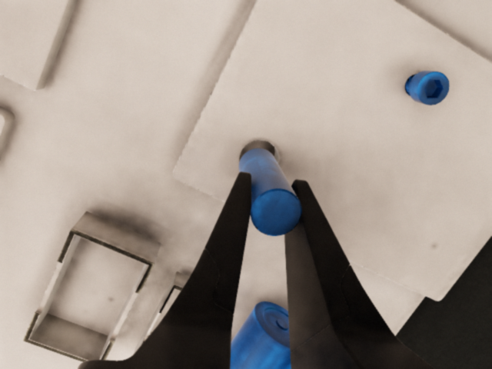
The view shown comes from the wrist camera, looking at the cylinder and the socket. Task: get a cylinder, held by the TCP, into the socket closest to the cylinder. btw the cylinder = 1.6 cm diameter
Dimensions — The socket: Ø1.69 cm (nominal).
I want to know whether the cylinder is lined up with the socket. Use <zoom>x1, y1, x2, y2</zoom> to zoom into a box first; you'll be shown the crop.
<zoom>220, 100, 330, 210</zoom>
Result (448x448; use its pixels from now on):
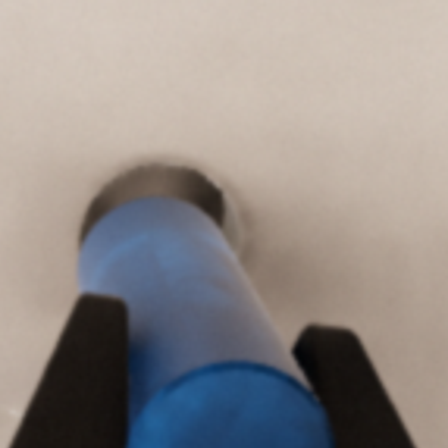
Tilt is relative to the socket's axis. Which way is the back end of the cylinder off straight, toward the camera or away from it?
Away from the camera, by 2°.
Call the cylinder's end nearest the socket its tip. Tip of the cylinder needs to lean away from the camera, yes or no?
Yes
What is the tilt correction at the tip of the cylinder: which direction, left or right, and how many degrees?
Right, 2°
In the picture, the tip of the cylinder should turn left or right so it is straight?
right
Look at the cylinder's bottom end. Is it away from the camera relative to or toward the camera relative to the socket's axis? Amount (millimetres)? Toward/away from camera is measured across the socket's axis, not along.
0.2 mm away
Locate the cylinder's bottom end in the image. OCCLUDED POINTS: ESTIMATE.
[153, 269]
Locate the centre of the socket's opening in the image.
[160, 243]
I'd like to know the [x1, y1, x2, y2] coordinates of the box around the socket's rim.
[81, 165, 240, 319]
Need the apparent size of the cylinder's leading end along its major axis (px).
154
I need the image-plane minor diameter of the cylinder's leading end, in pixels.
145
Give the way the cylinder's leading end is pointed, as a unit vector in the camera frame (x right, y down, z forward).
[-0.09, -0.34, 0.94]
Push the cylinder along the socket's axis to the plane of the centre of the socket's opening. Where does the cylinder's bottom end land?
[147, 250]
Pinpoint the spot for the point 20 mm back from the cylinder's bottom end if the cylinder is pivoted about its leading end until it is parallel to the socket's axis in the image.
[171, 330]
